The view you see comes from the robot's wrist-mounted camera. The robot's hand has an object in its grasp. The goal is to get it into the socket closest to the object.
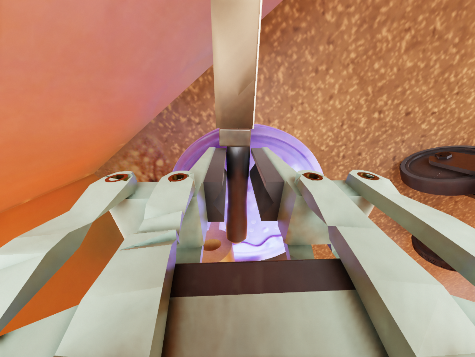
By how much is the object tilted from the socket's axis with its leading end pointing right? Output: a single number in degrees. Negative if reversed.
-5

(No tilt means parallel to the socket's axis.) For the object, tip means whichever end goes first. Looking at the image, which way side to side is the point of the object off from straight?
Left

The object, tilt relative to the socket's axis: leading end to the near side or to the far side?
far side

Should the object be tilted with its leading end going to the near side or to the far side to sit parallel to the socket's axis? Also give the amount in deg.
4 deg to the near side
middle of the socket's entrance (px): (211, 244)
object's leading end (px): (236, 241)
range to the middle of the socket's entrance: 15.4 cm
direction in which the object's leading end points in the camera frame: [-0.02, 0.89, 0.46]
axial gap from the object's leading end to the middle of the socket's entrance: 3 mm
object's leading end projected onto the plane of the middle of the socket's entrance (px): (236, 243)
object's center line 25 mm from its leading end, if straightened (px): (234, 220)
